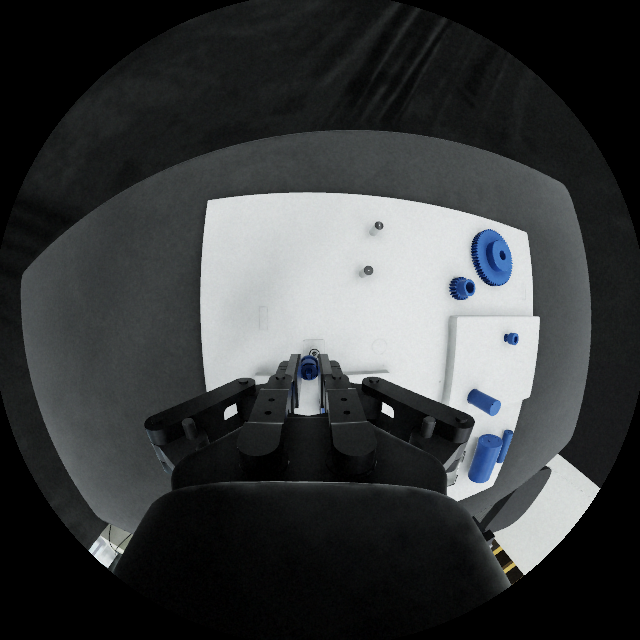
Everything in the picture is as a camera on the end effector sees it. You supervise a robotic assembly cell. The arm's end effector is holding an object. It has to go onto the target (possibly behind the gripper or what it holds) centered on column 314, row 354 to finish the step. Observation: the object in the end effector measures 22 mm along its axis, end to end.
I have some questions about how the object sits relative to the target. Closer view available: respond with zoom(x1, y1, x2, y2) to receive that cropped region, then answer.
zoom(250, 320, 350, 420)
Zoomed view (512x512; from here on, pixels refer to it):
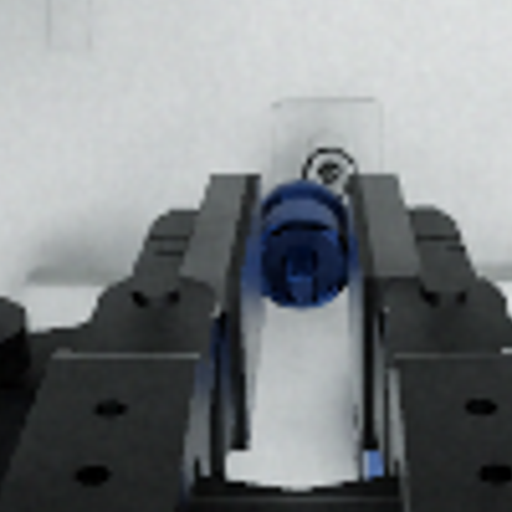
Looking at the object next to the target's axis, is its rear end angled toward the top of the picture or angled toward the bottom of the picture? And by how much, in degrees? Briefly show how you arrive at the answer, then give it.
Leading end at [302, 225]
20 mm back along its center line: [300, 281]
If it were straight, that would be at [302, 263]
The difference has a component of 17.9 px toward the bottom of the picture
At about 7.49 px/mm, that's 17.9 / 7.49 = 2.4 mm
Its rear end leans asin(2.4 / 20) = 7° that way, so its leading end points toward the top of the picture
Final answer: down, 7°
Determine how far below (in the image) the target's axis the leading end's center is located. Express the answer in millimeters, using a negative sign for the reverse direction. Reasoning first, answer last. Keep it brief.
Leading end at [302, 225], target at [329, 174]
Gap along the axis ≈ 8.0 mm
Pushed straight on, it lands at [302, 212]
Its miss has a component of 37.4 px toward the bottom of the picture
Scale that way ≈ 6.49 px/mm
Offset = 37.4 / 6.49 = 5.8 mm
Final answer: 5.8
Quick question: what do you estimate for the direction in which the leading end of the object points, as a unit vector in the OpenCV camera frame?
[-0.03, -0.17, 0.98]
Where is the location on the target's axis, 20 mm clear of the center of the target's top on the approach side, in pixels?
[333, 205]
